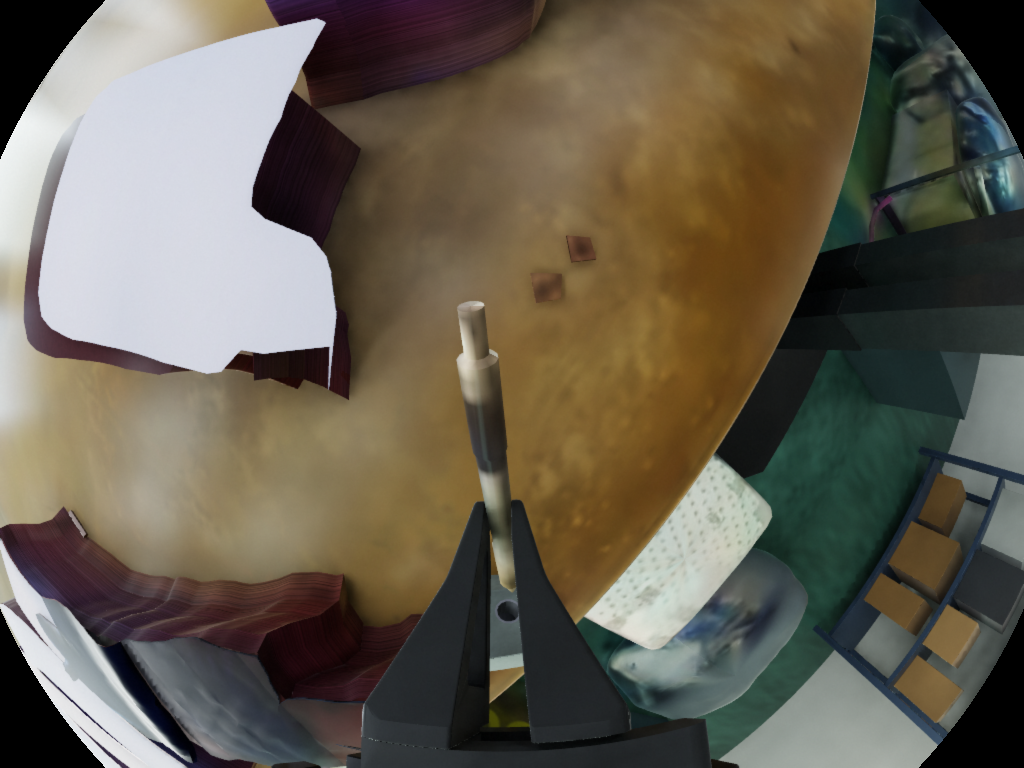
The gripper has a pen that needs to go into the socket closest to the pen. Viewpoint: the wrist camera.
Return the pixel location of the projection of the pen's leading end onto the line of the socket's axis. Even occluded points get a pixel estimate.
(508, 610)
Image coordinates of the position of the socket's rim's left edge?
(497, 609)
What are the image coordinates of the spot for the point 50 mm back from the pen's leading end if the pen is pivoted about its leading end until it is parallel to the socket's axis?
(522, 543)
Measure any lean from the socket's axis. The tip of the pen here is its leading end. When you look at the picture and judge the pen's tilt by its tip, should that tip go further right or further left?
The tip should go further left.
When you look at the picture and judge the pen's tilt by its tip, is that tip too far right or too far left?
The tip is too far right.
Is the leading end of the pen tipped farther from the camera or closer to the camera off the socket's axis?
closer
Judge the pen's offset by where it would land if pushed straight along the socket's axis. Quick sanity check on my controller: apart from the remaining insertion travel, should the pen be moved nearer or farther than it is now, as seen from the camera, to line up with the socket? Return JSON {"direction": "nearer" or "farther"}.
{"direction": "nearer"}
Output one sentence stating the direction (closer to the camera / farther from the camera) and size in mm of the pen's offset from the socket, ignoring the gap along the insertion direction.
The pen is 10.1 mm farther from the camera.
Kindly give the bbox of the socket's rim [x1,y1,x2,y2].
[497, 601, 519, 621]
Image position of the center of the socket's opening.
(508, 611)
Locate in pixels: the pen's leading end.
(512, 591)
